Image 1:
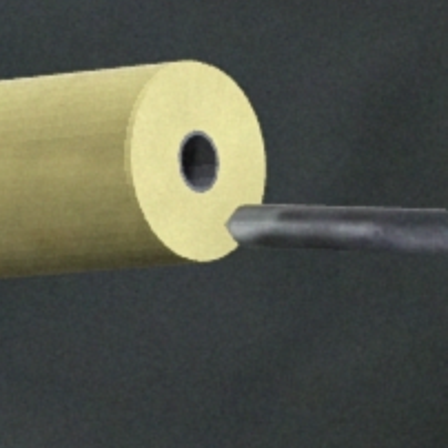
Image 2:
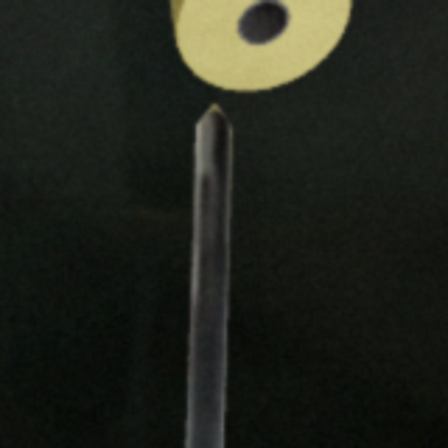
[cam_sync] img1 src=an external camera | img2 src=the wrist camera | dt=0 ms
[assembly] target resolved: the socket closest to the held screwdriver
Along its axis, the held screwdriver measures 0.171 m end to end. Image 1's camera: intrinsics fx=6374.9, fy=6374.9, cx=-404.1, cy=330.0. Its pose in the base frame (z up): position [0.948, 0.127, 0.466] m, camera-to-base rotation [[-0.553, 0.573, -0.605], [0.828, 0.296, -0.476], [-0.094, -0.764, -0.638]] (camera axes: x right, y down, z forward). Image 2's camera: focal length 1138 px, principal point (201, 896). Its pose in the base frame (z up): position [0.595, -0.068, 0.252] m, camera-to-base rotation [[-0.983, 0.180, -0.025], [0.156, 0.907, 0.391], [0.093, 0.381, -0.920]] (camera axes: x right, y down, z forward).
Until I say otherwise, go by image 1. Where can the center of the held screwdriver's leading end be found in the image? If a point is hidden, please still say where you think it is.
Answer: (224, 225)

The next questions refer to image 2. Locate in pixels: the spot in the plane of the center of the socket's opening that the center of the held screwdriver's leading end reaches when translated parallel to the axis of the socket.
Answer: (207, 56)

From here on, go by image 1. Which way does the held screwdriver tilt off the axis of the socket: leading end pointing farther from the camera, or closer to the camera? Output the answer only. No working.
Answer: Farther

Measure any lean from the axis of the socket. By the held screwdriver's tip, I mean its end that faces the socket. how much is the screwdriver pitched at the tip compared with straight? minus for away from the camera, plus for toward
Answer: -8.5°

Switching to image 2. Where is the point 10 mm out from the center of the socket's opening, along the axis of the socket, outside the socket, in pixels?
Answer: (277, 117)

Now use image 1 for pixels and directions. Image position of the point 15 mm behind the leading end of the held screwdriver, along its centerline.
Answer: (337, 227)

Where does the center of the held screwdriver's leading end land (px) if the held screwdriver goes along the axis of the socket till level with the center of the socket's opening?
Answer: (181, 228)

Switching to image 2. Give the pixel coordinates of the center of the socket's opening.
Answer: (263, 22)

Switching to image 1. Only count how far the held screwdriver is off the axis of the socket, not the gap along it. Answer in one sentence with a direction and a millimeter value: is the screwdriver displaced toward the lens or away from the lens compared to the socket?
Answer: It is displaced 3.0 mm toward the lens.

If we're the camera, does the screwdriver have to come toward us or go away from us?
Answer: away from us

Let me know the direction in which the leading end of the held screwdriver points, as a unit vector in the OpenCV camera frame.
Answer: [-0.56, -0.02, 0.83]

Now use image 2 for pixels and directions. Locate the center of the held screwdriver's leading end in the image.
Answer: (214, 102)

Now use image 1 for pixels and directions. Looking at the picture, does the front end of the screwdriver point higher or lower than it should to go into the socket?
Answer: higher

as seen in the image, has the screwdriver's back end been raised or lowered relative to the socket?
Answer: it's been lowered.

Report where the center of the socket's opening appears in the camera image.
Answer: (198, 161)

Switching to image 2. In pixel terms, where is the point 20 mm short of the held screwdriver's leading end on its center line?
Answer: (210, 286)

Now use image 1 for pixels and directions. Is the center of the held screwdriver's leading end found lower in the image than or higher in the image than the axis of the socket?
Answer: Lower

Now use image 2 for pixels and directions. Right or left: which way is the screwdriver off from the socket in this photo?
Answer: It's off to the left.

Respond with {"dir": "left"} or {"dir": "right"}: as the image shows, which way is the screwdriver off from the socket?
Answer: {"dir": "left"}
